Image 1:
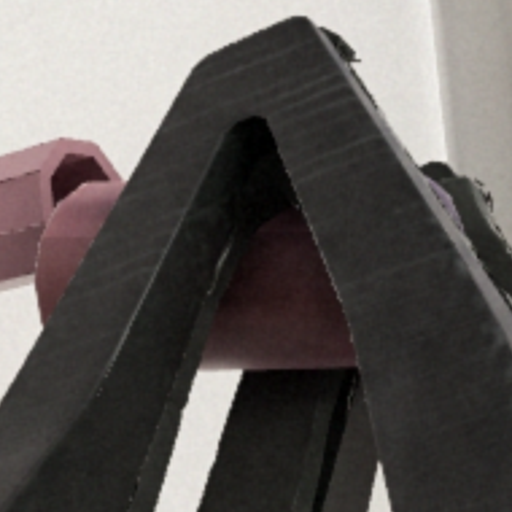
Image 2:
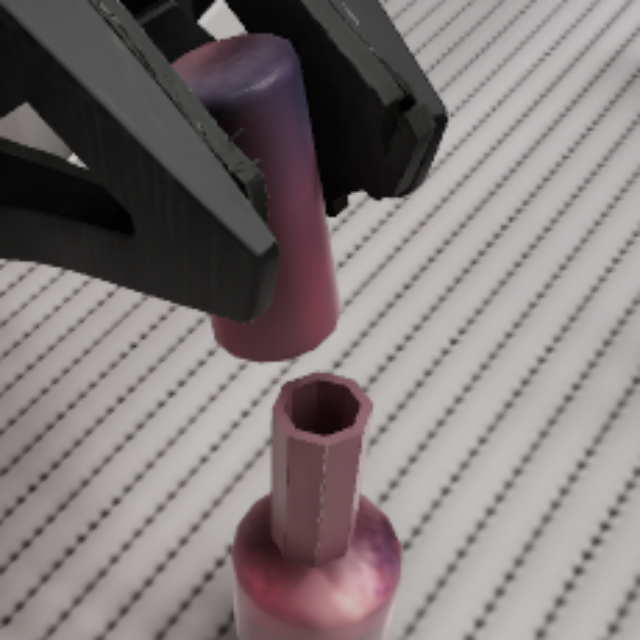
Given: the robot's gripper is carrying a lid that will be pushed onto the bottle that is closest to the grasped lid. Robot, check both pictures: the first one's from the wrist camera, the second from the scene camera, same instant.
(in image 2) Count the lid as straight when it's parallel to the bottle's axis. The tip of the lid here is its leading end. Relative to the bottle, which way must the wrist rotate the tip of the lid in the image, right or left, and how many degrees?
Left, 9 degrees

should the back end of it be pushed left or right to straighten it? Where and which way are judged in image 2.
right

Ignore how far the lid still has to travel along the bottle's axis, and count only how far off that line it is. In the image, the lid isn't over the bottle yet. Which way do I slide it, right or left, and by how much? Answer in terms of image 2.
Right, 6.1 mm

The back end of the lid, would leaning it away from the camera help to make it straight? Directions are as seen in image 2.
No

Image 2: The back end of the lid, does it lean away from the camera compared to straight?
Yes

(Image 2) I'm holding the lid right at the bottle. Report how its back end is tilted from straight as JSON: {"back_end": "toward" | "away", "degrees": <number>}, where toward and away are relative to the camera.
{"back_end": "away", "degrees": 2}

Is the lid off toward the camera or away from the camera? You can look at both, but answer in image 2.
away from the camera
